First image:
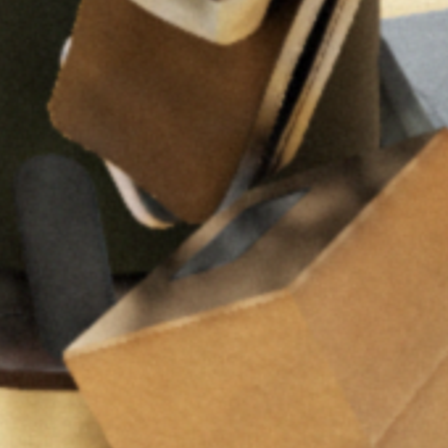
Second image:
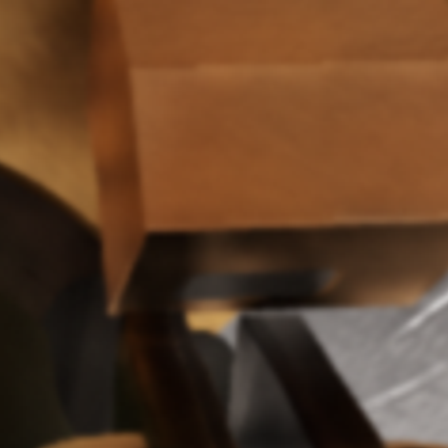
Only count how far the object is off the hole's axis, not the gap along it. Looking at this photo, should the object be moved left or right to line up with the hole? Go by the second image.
It should be moved right.

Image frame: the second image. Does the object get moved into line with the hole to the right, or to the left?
right

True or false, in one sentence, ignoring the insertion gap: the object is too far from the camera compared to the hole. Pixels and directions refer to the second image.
True, it is too far from the camera.

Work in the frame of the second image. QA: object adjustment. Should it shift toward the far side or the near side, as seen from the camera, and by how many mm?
Near side, 9.9 mm

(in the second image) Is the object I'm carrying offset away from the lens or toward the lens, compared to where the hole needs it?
It's offset away from the lens.

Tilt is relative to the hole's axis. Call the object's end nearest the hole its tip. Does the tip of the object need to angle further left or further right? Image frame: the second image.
Further left
